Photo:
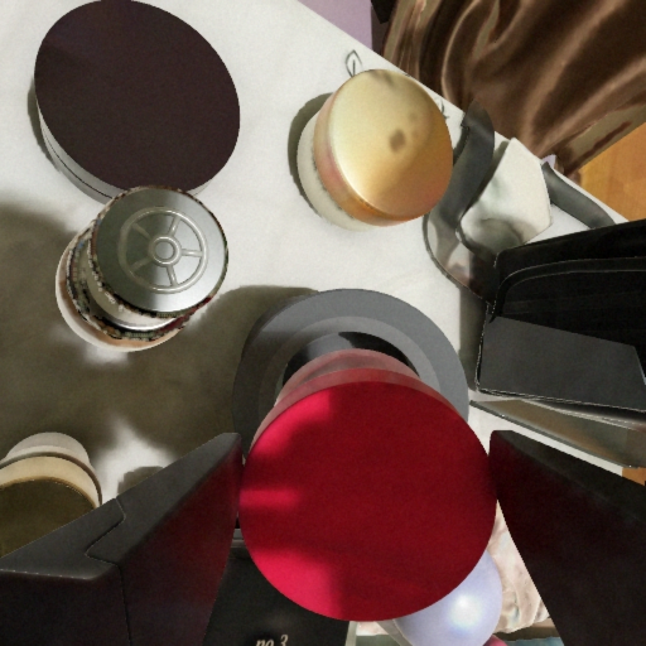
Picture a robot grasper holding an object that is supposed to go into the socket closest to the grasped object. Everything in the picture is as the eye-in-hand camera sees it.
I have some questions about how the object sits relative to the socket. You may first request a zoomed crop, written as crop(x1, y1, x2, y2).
crop(220, 240, 480, 500)
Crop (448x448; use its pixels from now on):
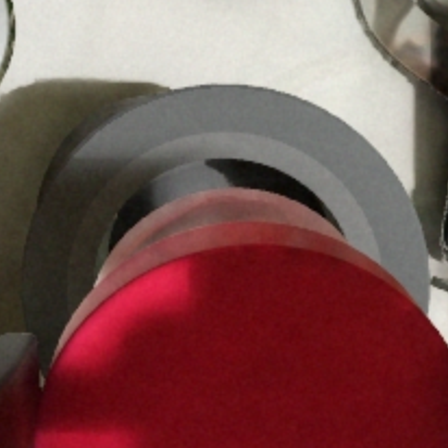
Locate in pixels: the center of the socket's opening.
[224, 289]
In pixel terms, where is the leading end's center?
[231, 325]
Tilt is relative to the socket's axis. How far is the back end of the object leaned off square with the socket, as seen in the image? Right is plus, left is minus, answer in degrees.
2°
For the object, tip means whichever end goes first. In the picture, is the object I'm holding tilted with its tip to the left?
Yes
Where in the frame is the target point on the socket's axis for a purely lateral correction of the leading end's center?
[227, 324]
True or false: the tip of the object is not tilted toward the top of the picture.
False
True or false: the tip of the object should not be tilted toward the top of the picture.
True
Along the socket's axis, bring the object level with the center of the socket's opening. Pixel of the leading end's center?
[227, 289]
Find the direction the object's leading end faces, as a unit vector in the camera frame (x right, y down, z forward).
[0.00, -0.17, 0.99]
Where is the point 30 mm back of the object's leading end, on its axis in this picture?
[245, 409]
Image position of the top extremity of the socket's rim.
[224, 158]
